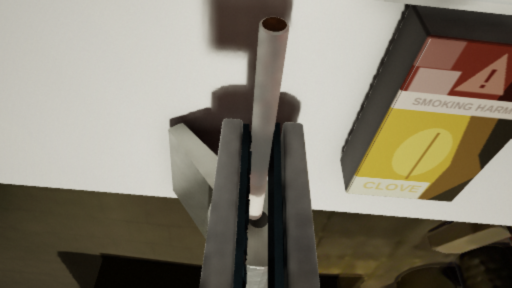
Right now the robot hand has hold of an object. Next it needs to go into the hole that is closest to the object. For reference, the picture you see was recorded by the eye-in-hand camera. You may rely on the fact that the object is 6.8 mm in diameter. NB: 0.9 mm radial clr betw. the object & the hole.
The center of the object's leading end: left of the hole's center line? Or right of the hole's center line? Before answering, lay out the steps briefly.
Leading end at (253, 212), hole at (258, 218)
Gap along the axis ≈ 3.5 mm
Pushed straight in, it lands at (252, 216)
Its miss has a component of 5.6 px left
Scale that way ≈ 2.4 px/mm
Offset = 5.6 / 2.4 = 2.3 mm
So: left
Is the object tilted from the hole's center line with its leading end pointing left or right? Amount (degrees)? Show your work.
Leading end at (253, 212)
50 mm back along its center line: (262, 134)
If it were straight, that would be at (273, 129)
The difference has a component of 9.6 px left
At about 3.28 px/mm, that's 9.6 / 3.28 = 2.9 mm
Its rear end leans asin(2.9 / 50) = 3° that way, so its leading end points right
So: 3 degrees right
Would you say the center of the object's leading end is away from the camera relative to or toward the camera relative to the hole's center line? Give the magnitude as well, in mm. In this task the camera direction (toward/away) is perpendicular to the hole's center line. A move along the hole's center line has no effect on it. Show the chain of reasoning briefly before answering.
Leading end at (253, 212), hole at (258, 218)
Gap along the axis ≈ 3.5 mm
Pushed straight in, it lands at (252, 216)
Its miss has a component of 0.3 px away from the camera
Scale that way ≈ 2.1 px/mm
Offset = 0.3 / 2.1 = 0.1 mm
So: 0.1 mm away
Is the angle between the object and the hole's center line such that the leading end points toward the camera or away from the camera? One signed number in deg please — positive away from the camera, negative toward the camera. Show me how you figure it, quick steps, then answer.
If it were straight, the object would be seen about 31° from end-on
It's seen about 28° from end-on
Its rear end leans 31 - 28 = 3° toward the camera, so its leading end points away from the camera
So: 3
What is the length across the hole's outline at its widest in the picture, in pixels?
21
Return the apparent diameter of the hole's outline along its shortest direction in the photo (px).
18
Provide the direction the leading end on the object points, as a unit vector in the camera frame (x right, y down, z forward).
[-0.06, 0.62, 0.78]
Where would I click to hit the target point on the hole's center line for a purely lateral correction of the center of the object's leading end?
(259, 214)
